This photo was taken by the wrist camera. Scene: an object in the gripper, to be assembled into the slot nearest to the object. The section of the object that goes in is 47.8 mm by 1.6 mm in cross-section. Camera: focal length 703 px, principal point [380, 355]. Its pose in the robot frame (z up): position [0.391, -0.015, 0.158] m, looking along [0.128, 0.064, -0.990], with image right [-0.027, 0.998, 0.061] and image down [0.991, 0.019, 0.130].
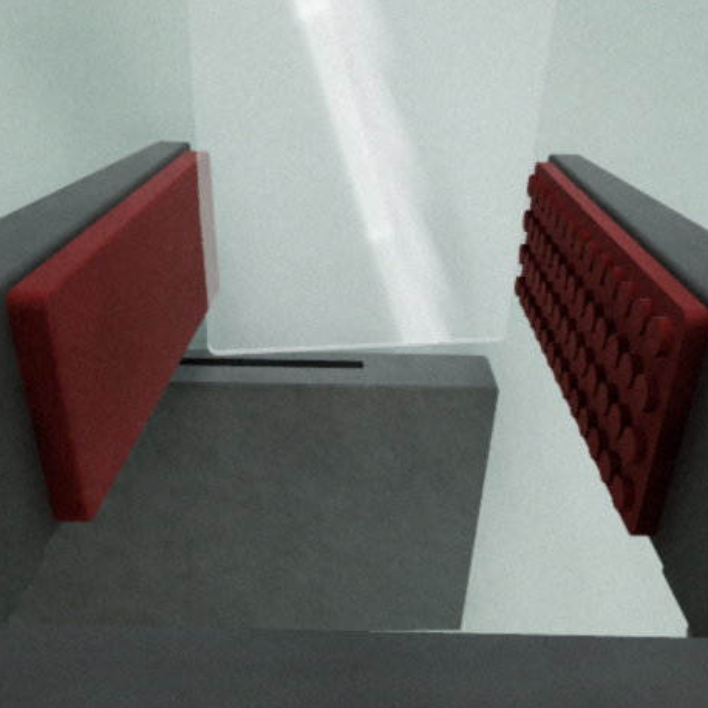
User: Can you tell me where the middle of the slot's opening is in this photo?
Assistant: [208, 361]
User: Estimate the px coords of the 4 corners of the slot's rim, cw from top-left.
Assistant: [52, 355], [362, 361], [363, 368], [46, 362]
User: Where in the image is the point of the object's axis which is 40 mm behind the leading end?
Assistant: [378, 75]
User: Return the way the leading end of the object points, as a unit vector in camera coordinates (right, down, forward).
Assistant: [-0.06, 0.89, 0.45]
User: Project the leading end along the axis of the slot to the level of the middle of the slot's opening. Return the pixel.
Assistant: [363, 361]
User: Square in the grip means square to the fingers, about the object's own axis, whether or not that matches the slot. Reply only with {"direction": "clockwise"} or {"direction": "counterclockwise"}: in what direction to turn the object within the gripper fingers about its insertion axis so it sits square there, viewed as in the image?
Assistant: {"direction": "clockwise"}
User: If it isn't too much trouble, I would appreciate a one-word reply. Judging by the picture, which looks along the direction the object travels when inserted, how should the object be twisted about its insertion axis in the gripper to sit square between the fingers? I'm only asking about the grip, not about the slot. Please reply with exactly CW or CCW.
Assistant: CW
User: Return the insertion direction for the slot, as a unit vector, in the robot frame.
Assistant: [0.92, 0.00, -0.39]
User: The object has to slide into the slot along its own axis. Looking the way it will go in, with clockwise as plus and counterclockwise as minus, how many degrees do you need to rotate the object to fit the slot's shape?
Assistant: +10°
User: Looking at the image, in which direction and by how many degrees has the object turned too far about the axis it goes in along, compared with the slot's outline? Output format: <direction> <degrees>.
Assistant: counterclockwise 10
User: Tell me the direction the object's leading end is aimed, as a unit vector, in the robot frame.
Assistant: [0.94, -0.01, -0.34]
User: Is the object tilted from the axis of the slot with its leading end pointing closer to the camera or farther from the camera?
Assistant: Closer
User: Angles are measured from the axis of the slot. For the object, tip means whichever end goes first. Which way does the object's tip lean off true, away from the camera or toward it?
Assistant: Toward
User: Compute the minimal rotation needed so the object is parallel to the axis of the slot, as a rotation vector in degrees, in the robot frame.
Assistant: [0, 3, 1]
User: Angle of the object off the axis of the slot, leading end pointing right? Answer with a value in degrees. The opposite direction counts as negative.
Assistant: -1
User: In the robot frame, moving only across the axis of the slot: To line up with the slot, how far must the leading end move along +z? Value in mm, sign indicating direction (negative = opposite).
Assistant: 0.9
